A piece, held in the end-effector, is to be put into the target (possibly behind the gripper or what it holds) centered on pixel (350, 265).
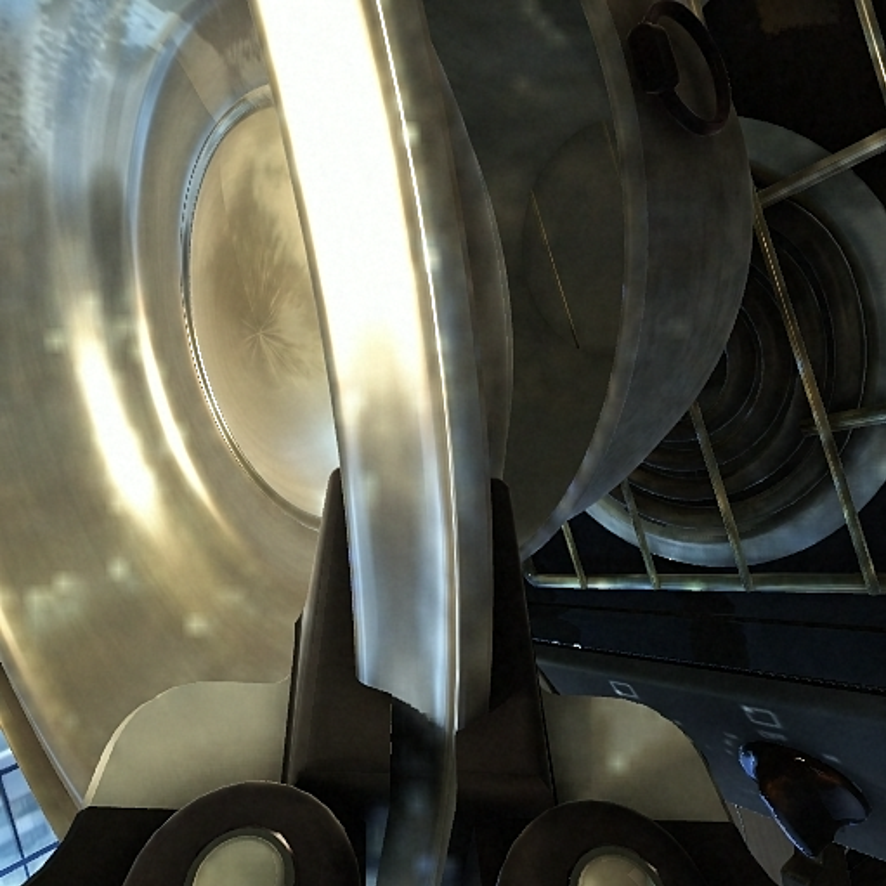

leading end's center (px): [296, 327]
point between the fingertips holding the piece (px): [412, 541]
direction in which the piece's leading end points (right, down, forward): [0.67, -0.24, 0.70]
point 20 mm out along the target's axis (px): [287, 270]
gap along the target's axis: 2.5 cm
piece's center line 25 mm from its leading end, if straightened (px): [201, 339]
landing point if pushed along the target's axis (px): [376, 317]
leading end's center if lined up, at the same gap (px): [269, 271]
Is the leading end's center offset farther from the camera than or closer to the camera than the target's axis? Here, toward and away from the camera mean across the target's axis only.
closer
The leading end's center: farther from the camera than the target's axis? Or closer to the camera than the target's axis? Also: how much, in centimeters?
1.1 cm closer
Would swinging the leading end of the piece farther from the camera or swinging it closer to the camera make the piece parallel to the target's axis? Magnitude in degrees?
8 degrees closer
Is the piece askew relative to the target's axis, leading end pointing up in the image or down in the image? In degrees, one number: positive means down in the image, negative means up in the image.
0
